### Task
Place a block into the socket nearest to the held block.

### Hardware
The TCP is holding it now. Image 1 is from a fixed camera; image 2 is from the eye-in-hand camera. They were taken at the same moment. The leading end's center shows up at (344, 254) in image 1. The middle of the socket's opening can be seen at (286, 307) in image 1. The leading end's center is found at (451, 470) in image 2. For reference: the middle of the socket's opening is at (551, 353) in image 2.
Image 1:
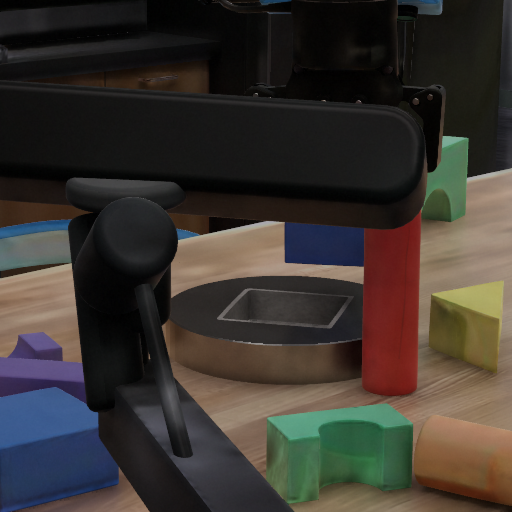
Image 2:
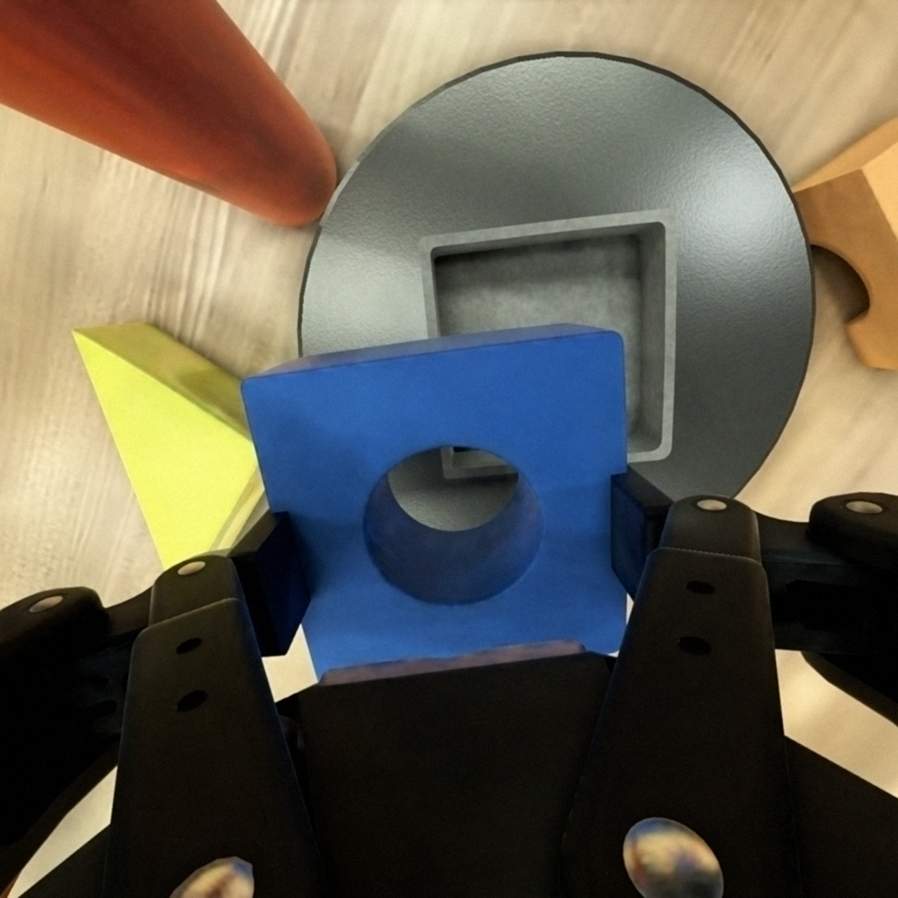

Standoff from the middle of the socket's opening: 35.2 mm
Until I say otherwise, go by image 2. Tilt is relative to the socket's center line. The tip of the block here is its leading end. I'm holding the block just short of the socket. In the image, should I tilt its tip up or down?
Down
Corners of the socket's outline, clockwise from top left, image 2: (428, 247), (666, 219), (663, 450), (452, 469)
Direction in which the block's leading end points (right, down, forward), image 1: [0.00, 0.98, 0.21]
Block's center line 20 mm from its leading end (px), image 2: (452, 497)
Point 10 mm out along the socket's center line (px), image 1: (286, 294)
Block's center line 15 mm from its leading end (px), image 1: (345, 234)
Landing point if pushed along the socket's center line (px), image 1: (343, 301)
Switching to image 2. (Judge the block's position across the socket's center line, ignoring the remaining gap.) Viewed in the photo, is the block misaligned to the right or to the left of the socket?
Left
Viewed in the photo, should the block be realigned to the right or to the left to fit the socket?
Right
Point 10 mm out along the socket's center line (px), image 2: (557, 355)
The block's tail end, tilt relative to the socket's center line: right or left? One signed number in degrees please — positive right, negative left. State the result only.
1.3
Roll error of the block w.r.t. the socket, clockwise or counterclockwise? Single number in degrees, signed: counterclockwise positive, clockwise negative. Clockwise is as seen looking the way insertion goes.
1.4
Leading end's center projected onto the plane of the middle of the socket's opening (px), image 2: (453, 440)
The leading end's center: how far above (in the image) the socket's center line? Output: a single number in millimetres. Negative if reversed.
-31.0
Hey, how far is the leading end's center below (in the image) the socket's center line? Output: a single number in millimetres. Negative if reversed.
31.0
